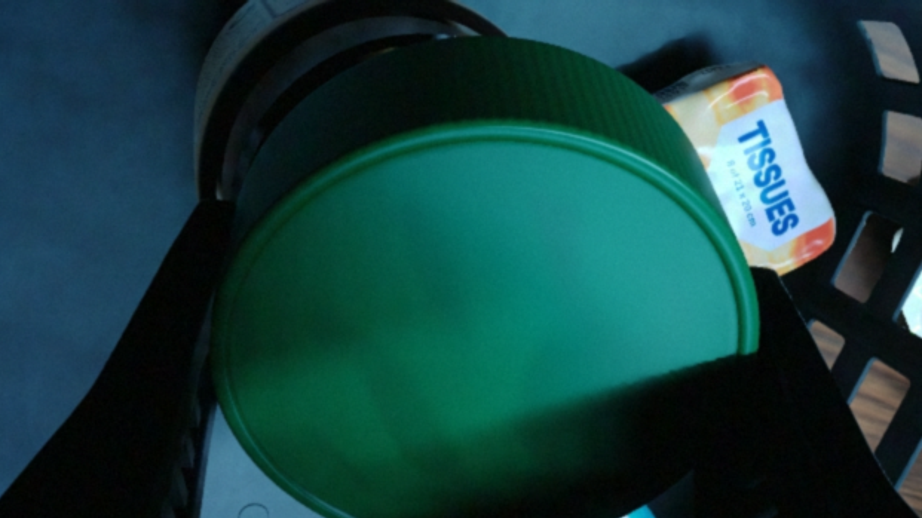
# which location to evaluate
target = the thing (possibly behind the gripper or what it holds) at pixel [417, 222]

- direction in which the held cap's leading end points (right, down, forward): [-0.03, -0.56, 0.83]
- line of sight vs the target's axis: 22 degrees
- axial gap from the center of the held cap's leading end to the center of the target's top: 20.8 mm
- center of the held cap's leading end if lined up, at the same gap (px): [449, 268]
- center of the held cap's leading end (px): [474, 265]
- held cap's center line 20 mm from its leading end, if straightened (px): [518, 322]

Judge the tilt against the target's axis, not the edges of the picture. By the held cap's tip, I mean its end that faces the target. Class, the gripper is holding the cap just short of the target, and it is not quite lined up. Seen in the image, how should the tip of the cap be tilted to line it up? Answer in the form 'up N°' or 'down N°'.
down 13°
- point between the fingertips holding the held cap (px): [482, 262]
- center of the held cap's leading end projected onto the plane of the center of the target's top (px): [439, 220]

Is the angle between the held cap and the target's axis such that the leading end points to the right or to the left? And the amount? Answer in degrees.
right, 12 degrees

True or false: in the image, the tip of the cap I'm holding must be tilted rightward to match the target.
False
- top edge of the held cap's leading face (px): [481, 34]
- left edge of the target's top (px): [226, 237]
